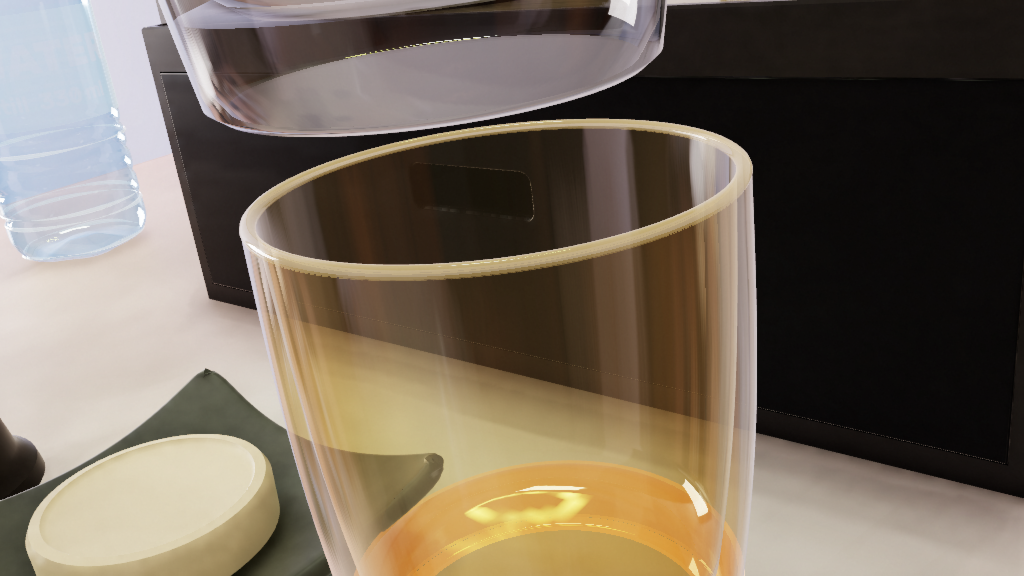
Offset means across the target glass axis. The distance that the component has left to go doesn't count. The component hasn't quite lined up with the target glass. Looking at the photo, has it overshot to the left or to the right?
It has overshot to the left.
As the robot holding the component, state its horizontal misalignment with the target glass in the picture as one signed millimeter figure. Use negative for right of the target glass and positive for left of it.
+6.2 mm
